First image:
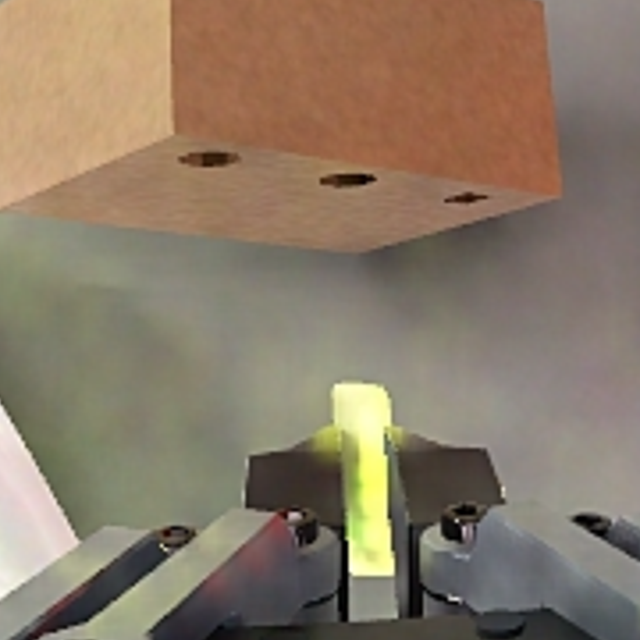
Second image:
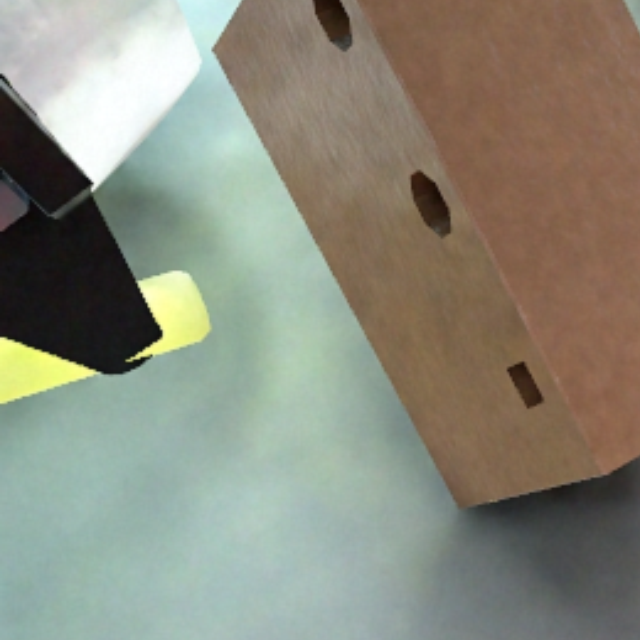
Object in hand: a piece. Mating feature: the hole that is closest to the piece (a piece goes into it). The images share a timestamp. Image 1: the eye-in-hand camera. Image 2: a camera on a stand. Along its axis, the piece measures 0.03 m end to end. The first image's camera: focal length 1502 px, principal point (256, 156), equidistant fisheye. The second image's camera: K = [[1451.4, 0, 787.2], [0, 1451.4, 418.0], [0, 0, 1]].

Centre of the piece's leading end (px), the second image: (201, 301)
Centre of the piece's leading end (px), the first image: (358, 383)
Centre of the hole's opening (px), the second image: (430, 204)
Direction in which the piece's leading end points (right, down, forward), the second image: [0.70, -0.34, 0.63]
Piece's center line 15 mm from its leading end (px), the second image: (74, 339)
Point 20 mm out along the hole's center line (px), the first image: (354, 305)

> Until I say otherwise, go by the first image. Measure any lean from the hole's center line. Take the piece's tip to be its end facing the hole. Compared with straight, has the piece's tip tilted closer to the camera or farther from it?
Farther from the camera.

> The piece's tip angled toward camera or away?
away
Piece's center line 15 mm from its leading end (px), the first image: (362, 478)

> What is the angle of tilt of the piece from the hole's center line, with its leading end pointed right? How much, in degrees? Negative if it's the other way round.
0
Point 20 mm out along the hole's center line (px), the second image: (293, 262)
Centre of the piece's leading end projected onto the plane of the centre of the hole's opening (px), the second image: (430, 203)
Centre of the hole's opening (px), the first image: (347, 180)
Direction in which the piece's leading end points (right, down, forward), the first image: [-0.02, -0.92, 0.39]
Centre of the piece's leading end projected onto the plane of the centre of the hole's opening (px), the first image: (347, 180)

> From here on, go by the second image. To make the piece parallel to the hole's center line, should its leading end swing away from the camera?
No

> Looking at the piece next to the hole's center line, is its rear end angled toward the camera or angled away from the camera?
Toward
